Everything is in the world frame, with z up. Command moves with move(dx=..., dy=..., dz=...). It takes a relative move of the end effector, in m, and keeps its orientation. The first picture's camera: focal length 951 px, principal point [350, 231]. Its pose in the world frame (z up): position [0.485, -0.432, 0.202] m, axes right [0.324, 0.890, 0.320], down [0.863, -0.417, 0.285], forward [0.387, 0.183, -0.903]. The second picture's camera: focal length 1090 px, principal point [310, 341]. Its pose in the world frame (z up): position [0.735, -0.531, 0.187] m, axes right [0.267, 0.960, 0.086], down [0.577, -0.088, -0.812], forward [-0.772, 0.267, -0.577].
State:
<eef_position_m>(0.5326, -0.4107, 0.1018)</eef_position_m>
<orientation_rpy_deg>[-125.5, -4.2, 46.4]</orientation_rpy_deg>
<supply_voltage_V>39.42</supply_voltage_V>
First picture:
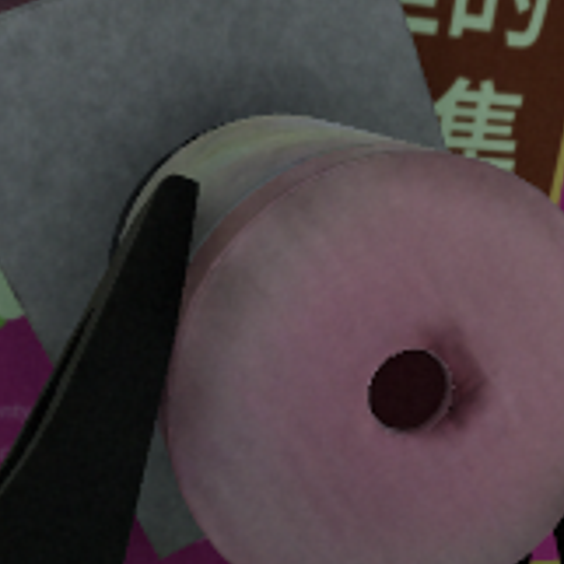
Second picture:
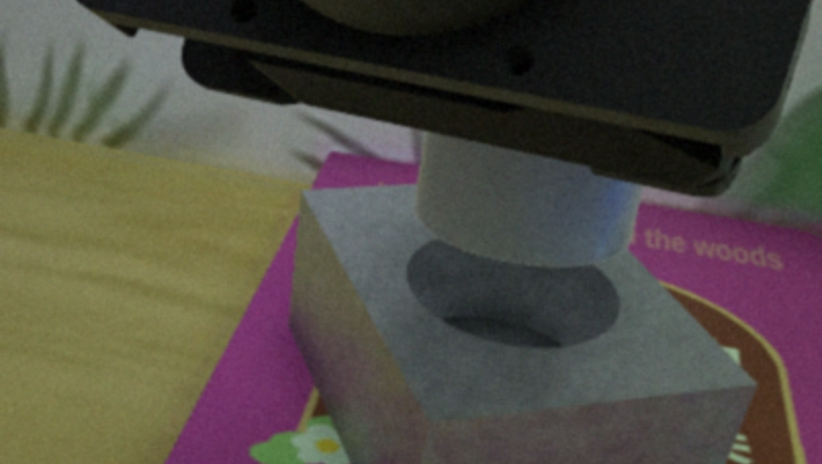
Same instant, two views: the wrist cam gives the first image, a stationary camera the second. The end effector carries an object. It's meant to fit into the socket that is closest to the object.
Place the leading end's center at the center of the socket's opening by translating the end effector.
move(dx=0.0032, dy=-0.0005, dz=-0.0139)

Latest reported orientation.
[-125.5, -4.2, 46.4]
